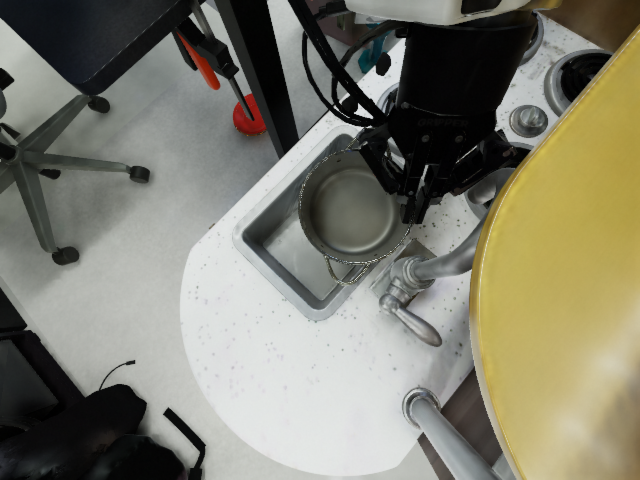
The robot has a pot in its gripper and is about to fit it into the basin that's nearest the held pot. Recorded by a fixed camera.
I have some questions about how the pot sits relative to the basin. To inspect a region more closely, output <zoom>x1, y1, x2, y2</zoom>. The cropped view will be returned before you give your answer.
<zoom>110, 50, 490, 430</zoom>
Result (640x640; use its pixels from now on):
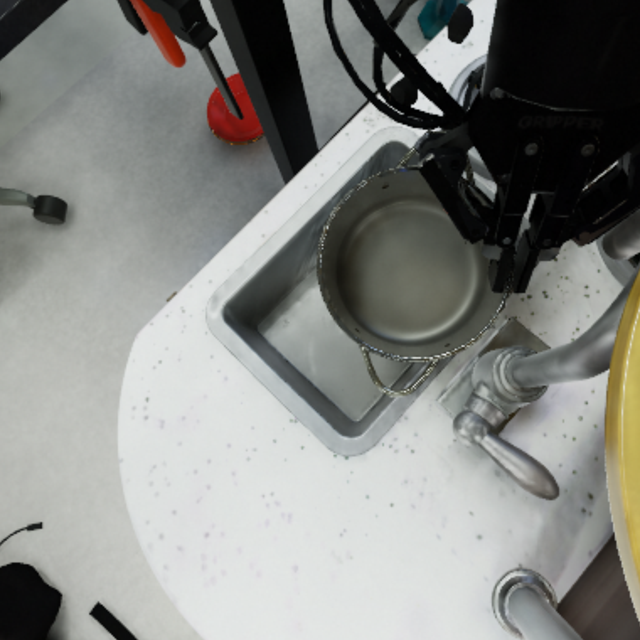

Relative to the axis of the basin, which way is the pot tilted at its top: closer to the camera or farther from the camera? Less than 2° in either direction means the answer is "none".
closer
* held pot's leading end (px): (410, 271)
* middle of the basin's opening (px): (373, 279)
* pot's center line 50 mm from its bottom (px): (413, 266)
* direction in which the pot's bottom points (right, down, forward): [0.08, -0.03, 1.00]

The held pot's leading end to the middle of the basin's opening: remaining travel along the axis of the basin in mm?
Unclear at this size: roughly 10 to 50 mm. A closer look would help.
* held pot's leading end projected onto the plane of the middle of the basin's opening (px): (408, 280)
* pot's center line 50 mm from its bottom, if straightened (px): (414, 249)
